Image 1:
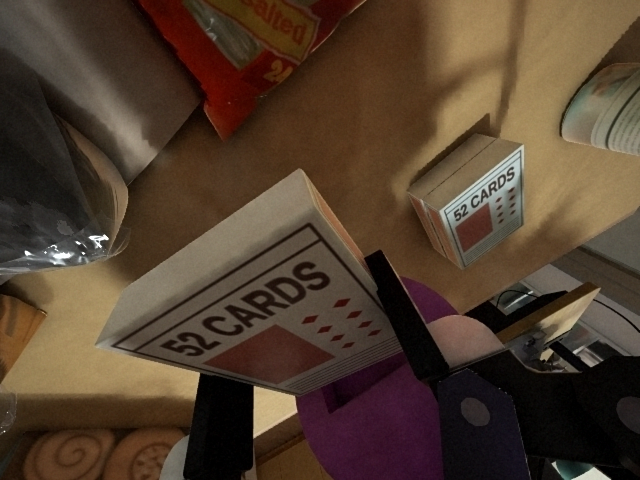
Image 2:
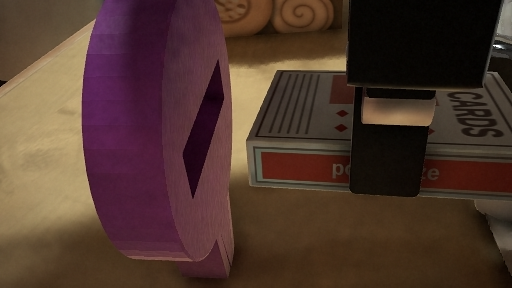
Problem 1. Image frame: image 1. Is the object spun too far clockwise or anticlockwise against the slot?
clockwise
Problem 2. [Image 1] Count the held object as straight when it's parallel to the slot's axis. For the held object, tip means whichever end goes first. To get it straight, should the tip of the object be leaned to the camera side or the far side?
Lean it 3° to the camera side.
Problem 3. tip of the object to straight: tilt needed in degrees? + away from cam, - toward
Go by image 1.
-3°
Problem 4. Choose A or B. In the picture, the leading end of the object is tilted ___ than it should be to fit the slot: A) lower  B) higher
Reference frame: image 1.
A
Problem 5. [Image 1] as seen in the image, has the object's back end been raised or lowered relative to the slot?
it's been raised.
